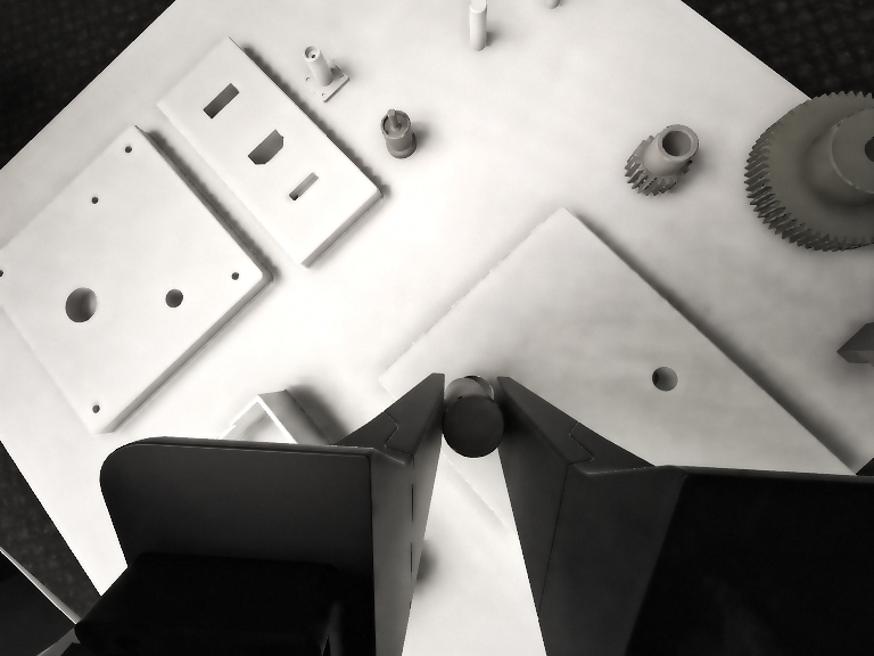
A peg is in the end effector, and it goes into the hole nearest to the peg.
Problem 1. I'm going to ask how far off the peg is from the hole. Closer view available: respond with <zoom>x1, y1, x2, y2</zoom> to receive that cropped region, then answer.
<zoom>400, 320, 520, 440</zoom>
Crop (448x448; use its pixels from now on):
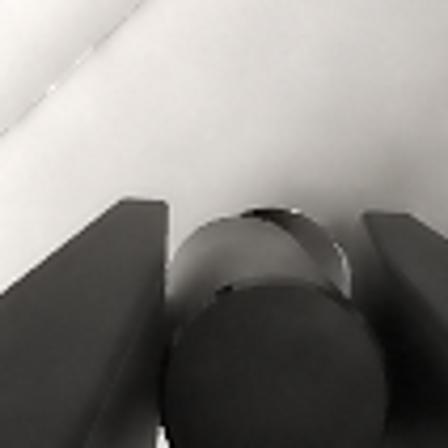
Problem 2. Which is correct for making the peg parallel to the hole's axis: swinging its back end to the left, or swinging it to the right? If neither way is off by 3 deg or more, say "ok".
left
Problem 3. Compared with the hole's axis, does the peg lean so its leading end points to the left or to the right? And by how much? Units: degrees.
4.5 deg left
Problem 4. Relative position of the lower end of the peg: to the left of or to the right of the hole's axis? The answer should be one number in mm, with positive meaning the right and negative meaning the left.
-3.4
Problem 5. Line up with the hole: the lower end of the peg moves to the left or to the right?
right
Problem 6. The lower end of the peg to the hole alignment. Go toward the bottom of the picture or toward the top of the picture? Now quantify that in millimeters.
0.2 mm up
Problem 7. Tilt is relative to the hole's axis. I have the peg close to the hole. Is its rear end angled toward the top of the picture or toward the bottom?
Bottom
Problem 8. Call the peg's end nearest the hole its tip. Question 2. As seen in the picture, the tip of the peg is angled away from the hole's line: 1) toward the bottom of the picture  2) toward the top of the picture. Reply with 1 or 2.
2
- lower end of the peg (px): (239, 292)
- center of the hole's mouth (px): (272, 287)
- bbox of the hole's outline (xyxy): [194, 208, 351, 368]
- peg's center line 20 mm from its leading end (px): (250, 324)
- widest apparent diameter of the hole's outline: 161 px
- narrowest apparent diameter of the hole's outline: 155 px
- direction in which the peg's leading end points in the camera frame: [0.03, 0.06, 1.00]
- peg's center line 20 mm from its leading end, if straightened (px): (233, 315)
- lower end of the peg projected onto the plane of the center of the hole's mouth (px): (240, 289)
